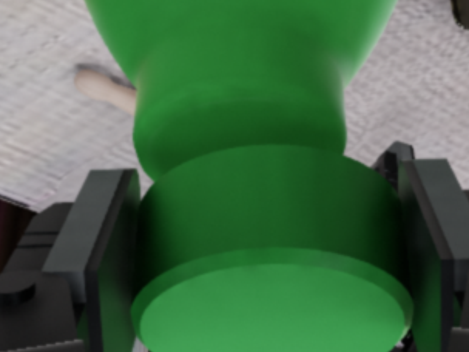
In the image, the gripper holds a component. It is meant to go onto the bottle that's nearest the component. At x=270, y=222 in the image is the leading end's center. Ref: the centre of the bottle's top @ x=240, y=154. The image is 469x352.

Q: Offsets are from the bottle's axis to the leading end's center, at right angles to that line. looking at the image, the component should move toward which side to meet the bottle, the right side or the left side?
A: the left side

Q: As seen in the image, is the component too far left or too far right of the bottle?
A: Too far right

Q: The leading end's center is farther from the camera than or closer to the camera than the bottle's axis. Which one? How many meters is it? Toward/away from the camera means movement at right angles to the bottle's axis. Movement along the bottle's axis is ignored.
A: 0.0015 m farther

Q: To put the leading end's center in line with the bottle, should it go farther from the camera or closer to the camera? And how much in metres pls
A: 0.0015 m closer

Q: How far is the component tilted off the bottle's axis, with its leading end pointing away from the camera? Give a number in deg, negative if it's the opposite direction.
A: 1

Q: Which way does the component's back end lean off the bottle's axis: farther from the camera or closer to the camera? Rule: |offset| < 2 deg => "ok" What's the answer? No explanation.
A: ok

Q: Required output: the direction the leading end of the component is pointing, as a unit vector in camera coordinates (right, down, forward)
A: [-0.02, -0.74, 0.68]

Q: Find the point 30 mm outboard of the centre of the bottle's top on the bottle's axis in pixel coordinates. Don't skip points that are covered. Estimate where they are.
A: x=238, y=334

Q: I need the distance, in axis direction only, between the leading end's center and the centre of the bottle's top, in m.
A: 0.0113

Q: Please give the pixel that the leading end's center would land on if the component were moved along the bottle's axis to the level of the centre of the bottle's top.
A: x=269, y=159

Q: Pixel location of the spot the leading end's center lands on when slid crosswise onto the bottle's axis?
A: x=239, y=217
